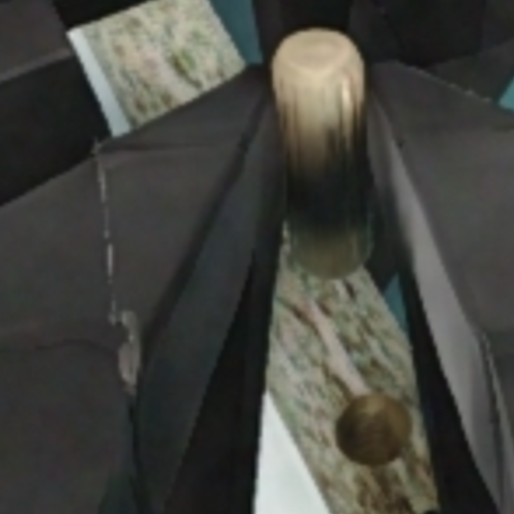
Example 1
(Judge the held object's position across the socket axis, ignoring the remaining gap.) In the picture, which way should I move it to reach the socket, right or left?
right

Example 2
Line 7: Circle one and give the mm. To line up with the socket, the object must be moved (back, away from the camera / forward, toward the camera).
Forward, toward the camera, 7.9 mm

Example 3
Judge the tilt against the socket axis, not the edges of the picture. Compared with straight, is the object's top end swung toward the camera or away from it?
The top end is swung away from the camera.
